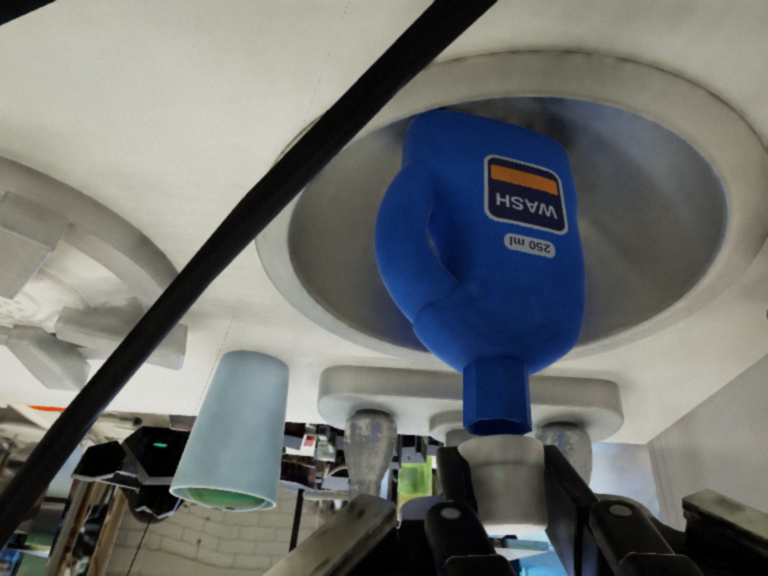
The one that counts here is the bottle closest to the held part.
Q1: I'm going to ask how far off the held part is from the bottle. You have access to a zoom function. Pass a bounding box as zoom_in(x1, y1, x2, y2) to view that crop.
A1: zoom_in(400, 386, 590, 576)
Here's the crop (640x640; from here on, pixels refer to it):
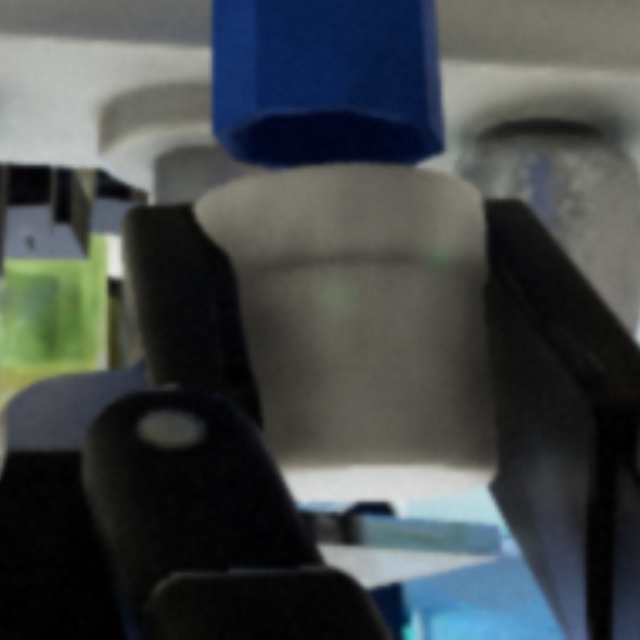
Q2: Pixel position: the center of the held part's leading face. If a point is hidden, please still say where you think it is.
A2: [334, 205]
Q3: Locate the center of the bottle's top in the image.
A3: [328, 143]
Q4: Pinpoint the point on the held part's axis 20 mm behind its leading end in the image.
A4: [362, 446]
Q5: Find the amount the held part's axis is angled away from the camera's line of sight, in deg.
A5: 74°
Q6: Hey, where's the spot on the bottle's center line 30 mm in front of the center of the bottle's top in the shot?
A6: [343, 518]
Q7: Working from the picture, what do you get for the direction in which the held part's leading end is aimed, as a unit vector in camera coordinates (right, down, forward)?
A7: [0.00, -0.84, 0.54]
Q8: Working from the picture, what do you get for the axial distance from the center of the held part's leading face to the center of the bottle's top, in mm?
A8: 3.6 mm
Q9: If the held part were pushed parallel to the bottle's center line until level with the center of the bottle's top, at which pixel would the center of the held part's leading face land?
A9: [333, 165]
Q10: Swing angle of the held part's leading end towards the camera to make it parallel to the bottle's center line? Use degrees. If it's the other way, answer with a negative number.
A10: -1
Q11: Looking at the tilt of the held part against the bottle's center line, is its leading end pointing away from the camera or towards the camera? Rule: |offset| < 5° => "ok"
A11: ok
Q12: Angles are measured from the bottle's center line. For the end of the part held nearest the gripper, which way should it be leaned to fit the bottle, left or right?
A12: left
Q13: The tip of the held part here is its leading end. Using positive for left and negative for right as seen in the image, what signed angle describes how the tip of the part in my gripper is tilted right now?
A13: 4°
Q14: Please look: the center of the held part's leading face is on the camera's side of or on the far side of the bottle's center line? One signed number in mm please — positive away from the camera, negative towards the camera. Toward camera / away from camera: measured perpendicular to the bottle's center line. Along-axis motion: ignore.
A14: 5.9
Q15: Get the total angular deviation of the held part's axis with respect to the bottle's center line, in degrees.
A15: 4°
